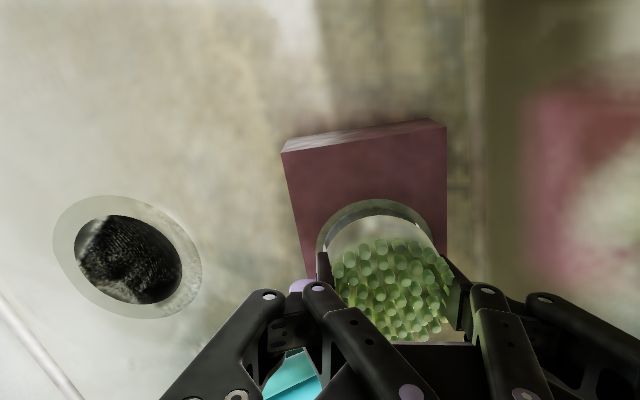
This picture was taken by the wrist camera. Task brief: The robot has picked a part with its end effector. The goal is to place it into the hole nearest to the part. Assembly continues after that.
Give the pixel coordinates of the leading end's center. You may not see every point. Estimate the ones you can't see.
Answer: [377, 260]

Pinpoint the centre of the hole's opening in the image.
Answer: [373, 252]

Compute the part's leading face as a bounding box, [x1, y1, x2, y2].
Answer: [325, 214, 429, 300]

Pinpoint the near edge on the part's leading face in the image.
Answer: [366, 215]

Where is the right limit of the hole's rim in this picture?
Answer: [425, 241]

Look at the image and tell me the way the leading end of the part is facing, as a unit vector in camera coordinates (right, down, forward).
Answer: [0.00, -0.40, 0.92]

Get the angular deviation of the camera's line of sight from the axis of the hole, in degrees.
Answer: 34

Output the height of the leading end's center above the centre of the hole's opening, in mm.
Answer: 15.8

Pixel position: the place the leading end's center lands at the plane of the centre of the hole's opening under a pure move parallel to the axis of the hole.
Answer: [373, 245]

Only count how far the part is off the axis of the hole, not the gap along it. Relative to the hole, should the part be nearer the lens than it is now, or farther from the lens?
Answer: Farther

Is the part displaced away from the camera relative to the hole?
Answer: No

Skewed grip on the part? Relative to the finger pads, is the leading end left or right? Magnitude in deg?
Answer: 0°

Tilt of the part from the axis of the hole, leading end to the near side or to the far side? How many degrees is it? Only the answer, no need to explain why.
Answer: 1° to the near side
